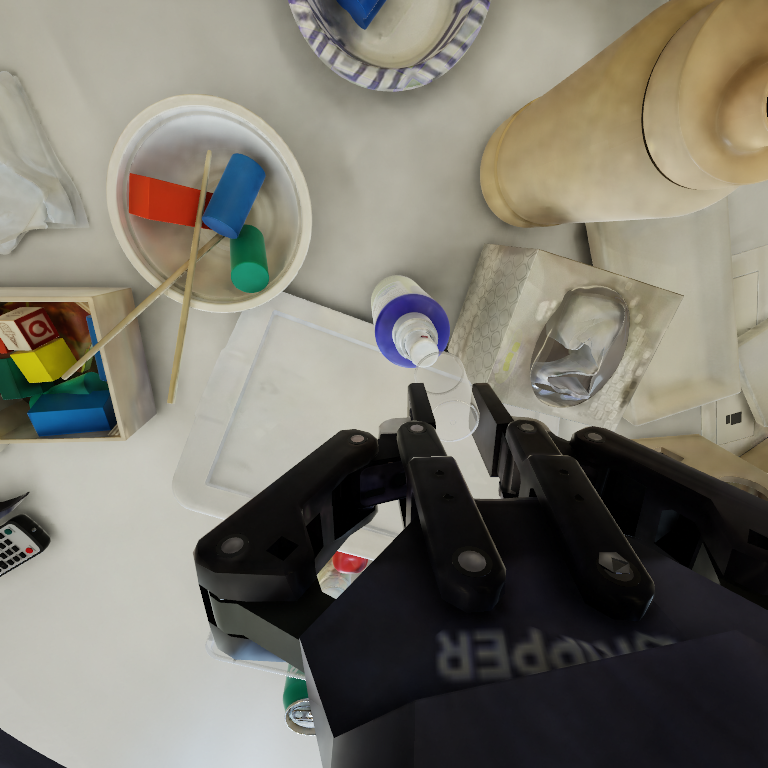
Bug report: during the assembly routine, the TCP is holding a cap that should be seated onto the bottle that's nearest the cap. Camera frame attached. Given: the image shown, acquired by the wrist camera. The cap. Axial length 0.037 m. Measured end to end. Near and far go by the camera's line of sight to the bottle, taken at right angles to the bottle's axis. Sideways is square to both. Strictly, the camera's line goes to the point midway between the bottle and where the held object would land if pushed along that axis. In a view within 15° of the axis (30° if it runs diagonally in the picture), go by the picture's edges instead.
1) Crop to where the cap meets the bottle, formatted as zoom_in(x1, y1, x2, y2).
zoom_in(360, 280, 520, 440)
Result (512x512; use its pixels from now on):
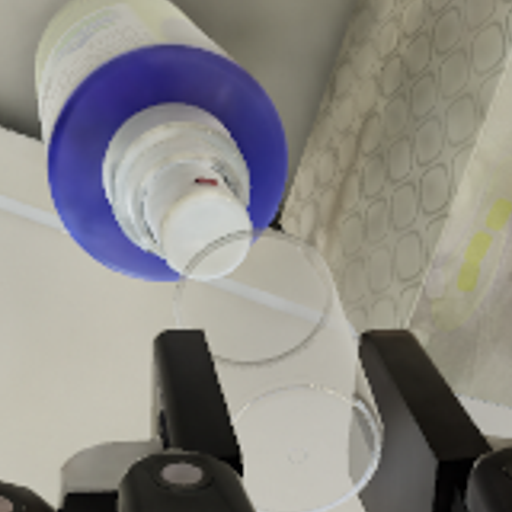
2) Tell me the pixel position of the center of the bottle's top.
[206, 236]
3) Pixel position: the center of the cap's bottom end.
[253, 299]
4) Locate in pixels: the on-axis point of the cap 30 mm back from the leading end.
[288, 421]
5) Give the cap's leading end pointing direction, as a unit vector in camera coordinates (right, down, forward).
[-0.03, -0.53, 0.85]
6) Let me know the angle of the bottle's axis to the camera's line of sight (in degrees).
18 degrees
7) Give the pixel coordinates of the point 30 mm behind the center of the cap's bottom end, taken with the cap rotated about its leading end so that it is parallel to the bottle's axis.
[296, 376]
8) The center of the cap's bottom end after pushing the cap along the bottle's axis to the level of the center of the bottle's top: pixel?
[215, 231]
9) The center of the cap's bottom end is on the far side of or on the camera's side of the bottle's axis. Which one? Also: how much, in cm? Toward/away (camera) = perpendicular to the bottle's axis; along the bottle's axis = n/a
camera's side, 0.01 cm
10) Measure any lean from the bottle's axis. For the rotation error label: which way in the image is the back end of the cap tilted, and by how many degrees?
Left, 7°
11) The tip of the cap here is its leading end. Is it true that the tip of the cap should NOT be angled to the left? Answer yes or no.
no
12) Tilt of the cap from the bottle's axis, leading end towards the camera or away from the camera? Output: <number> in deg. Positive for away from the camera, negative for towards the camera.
-10
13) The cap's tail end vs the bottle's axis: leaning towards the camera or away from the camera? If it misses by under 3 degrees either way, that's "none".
away
